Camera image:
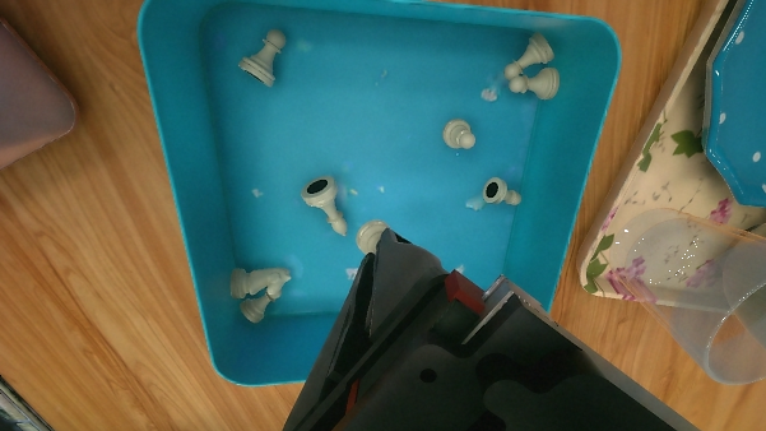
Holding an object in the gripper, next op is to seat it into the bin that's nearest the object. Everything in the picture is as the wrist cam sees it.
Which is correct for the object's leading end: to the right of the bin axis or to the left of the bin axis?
left
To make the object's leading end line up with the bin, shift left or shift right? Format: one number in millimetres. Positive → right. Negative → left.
11.4
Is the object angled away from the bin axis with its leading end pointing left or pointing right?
left
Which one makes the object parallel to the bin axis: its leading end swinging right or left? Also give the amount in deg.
16 deg right
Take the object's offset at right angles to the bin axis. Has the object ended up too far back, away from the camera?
No
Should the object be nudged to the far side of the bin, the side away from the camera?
Yes
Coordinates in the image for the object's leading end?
(373, 235)
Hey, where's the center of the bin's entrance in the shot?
(398, 231)
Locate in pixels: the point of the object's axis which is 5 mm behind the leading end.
(377, 241)
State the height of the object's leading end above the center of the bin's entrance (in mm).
4.0
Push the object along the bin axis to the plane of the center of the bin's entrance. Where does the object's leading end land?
(372, 231)
